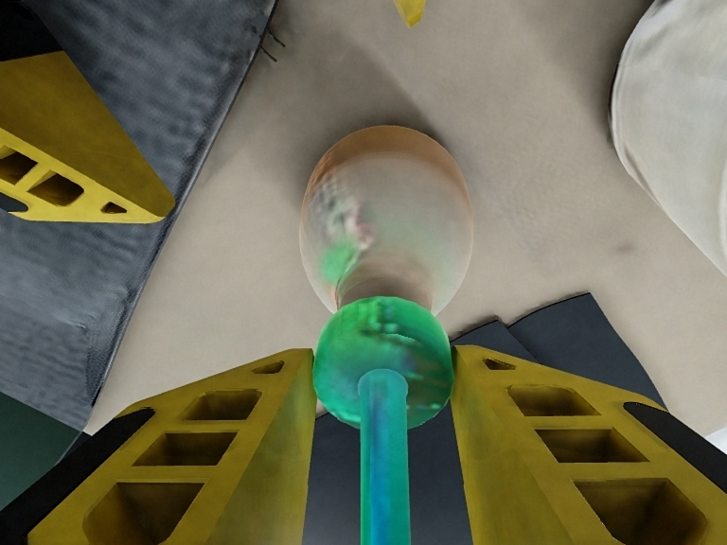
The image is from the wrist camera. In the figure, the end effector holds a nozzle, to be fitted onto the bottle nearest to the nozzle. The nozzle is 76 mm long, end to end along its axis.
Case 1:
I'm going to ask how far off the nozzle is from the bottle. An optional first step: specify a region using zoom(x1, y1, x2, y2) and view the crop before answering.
zoom(170, 165, 550, 545)
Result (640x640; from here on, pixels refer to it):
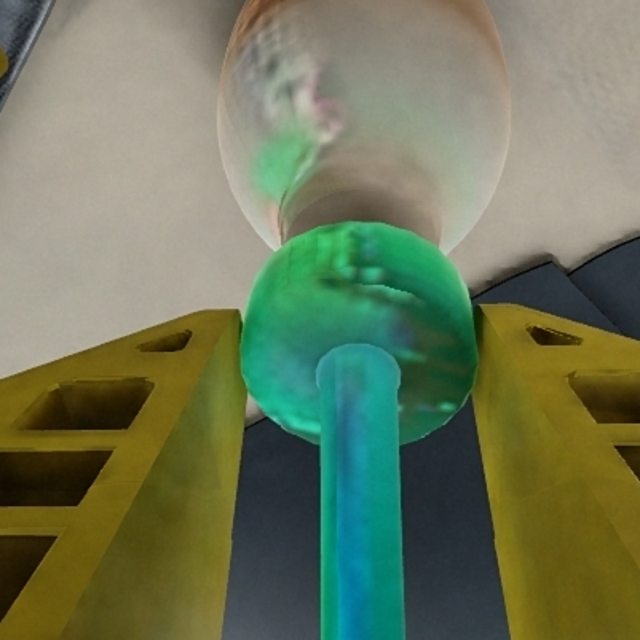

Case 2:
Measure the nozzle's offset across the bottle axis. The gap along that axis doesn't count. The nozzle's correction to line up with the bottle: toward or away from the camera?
Toward

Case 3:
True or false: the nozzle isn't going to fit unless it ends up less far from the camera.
True

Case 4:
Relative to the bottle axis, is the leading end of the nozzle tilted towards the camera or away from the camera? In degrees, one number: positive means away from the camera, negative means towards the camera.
1

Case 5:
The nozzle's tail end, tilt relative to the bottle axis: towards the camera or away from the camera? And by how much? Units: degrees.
towards, 1 deg

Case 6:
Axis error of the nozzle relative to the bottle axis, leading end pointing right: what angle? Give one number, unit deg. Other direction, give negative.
-1
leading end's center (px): [358, 313]
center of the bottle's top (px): [359, 255]
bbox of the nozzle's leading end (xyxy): [248, 218, 470, 395]
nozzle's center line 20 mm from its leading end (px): [358, 417]
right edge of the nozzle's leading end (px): [470, 315]
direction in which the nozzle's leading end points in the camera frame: [0.04, -0.47, 0.88]
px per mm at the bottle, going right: 6.4
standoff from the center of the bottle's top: 12 mm
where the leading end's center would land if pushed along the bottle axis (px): [359, 264]
